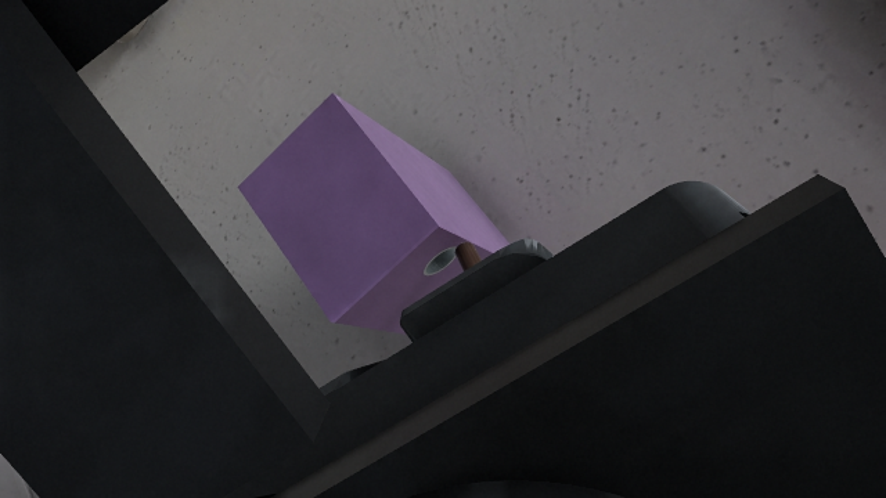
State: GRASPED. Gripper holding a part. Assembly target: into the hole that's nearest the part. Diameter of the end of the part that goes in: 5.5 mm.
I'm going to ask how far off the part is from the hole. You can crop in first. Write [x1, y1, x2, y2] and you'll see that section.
[400, 180, 540, 320]
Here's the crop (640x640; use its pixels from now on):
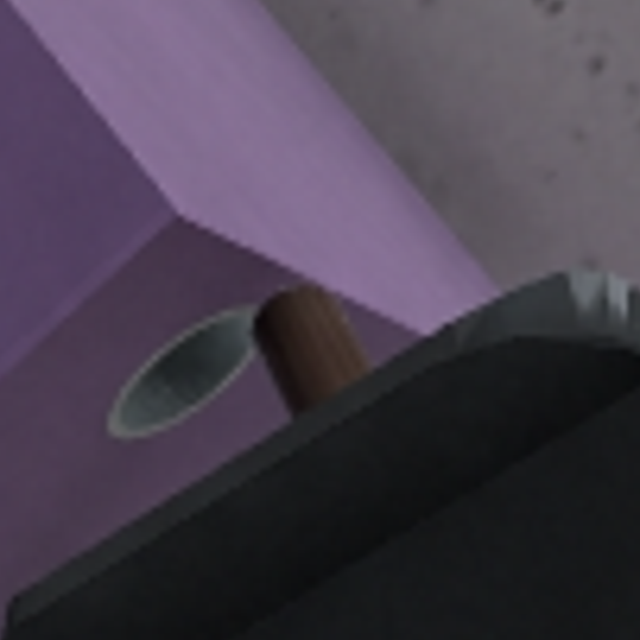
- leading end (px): [286, 305]
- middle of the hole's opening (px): [188, 373]
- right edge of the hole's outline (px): [254, 321]
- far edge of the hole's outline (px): [207, 395]
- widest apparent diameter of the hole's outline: 166 px
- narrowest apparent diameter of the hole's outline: 59 px
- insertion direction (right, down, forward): [-0.58, -0.73, 0.37]
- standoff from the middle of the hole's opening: 2.1 mm
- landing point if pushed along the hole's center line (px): [263, 276]
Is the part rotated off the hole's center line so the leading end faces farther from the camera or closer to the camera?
farther
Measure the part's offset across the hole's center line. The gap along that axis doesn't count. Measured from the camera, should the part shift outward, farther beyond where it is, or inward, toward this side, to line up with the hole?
Outward
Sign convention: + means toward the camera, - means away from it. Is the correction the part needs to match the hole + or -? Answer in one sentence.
The correction is -.
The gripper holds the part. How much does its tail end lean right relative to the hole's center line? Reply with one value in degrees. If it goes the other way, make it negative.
-10
